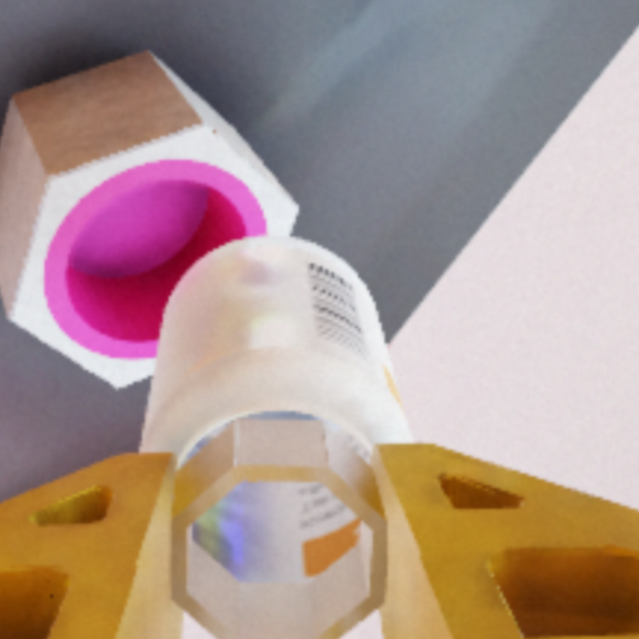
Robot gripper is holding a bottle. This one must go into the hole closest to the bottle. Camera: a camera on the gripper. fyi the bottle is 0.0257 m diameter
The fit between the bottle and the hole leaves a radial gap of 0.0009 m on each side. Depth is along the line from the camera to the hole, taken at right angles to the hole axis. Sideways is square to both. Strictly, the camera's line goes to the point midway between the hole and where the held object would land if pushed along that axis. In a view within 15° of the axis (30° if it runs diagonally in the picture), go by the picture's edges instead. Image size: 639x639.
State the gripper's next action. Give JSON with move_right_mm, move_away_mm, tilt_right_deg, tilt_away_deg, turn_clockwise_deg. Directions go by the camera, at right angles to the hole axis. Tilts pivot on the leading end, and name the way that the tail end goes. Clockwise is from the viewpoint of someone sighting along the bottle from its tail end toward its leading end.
{"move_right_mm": -7.7, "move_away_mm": 5.9, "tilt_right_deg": 14, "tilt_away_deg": 20, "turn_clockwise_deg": 0}
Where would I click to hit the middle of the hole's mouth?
[159, 263]
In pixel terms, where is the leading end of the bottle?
[269, 333]
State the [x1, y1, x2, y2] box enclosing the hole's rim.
[66, 179, 247, 341]
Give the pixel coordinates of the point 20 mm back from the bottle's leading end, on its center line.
[274, 420]
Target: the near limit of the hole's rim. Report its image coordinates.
[117, 195]
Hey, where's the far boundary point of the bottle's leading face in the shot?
[311, 421]
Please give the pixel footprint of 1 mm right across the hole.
6.9
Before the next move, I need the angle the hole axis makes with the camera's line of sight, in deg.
37
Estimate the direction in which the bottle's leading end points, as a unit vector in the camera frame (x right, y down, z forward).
[0.00, -0.25, 0.97]
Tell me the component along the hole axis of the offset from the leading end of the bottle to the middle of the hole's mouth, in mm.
31
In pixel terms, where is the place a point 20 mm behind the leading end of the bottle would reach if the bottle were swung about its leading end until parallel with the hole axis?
[342, 446]
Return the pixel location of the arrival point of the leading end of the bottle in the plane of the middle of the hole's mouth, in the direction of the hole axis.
[189, 207]
